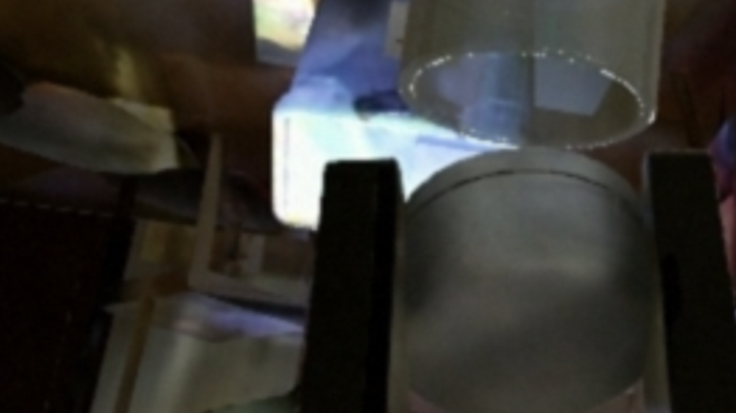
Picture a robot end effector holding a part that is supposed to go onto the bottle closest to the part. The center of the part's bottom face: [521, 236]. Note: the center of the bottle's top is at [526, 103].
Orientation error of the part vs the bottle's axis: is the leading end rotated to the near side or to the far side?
Far side
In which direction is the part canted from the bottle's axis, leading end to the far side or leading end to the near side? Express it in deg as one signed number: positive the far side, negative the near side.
26
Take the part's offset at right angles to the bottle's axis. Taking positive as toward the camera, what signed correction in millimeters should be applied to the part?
+11.0 mm
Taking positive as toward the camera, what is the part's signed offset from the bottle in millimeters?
-11.0 mm
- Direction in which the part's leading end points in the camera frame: [-0.10, -0.65, 0.75]
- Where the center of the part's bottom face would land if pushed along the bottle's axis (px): [532, 143]
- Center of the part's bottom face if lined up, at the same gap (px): [514, 201]
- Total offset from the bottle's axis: 11.0 mm
